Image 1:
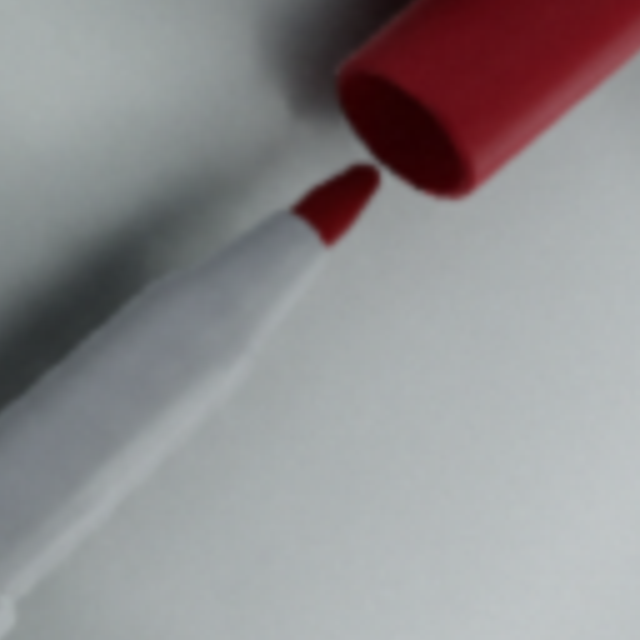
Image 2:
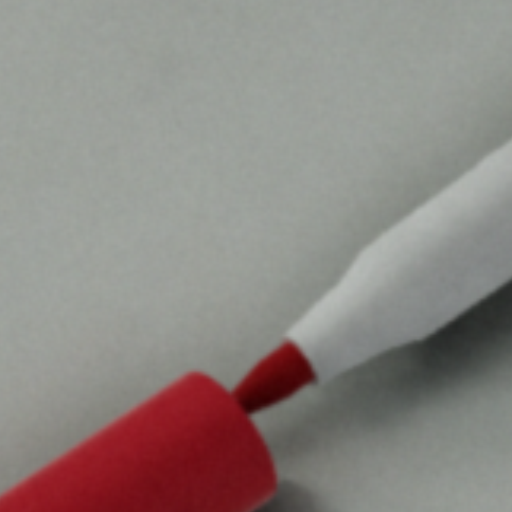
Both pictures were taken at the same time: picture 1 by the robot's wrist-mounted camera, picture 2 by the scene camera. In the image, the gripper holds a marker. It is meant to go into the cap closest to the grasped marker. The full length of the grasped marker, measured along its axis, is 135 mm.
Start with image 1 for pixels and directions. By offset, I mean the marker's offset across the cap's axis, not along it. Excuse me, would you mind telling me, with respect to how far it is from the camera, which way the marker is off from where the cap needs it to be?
Too far from the camera
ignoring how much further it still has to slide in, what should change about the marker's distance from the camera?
make it closer
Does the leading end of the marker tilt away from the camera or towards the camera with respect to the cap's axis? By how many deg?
1.9 degrees away
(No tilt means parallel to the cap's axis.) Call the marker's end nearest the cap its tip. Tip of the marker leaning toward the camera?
No
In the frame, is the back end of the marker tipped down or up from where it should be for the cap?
down
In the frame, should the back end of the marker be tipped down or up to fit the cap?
up
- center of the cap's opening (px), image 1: (400, 133)
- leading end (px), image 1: (375, 168)
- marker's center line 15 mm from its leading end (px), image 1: (205, 324)
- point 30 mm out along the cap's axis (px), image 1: (29, 452)
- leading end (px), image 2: (228, 411)
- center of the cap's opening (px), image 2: (232, 432)
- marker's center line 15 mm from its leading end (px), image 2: (388, 297)
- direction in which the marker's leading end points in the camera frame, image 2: [-0.79, 0.57, -0.23]
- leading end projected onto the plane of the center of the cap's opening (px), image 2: (212, 422)
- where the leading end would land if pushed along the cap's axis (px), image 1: (392, 153)
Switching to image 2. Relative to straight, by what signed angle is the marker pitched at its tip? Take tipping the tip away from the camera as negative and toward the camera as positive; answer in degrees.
-2.3°
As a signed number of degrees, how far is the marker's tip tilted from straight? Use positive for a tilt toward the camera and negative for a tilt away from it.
-2.3°
